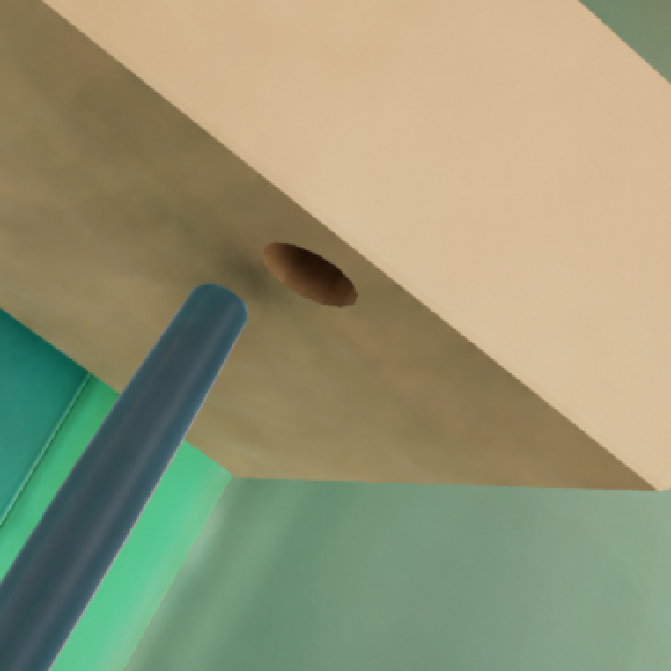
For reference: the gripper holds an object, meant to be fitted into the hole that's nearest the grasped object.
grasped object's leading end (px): (226, 294)
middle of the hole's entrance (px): (308, 275)
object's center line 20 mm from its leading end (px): (102, 498)
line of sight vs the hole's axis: 66 degrees
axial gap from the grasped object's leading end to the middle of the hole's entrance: 3.2 mm
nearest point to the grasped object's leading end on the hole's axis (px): (288, 308)
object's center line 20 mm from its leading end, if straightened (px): (101, 497)
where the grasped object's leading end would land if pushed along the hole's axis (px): (245, 263)

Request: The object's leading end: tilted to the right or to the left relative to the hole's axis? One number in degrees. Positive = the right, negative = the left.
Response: 0

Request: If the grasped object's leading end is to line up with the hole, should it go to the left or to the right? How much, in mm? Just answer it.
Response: 4.9 mm right

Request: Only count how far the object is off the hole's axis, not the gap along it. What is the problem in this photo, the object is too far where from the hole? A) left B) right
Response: A

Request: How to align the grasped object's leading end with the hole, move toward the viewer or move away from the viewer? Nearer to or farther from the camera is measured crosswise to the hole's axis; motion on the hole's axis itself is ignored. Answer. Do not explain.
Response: toward
